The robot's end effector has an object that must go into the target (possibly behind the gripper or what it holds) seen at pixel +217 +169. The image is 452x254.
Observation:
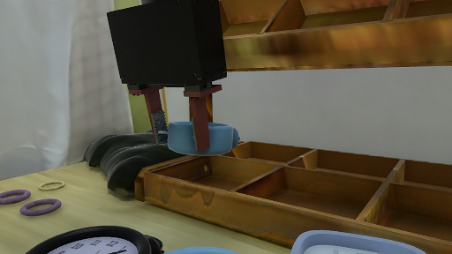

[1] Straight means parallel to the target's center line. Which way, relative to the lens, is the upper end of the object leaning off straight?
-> Away from the lens
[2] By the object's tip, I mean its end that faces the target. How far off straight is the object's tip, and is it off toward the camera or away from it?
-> 4°, toward the camera
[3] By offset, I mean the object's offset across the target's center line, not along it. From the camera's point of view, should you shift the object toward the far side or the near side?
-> The near side
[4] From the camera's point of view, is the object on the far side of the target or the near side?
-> The far side
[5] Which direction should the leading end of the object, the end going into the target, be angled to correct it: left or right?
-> right
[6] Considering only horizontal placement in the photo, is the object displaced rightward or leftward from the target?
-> It's displaced leftward.
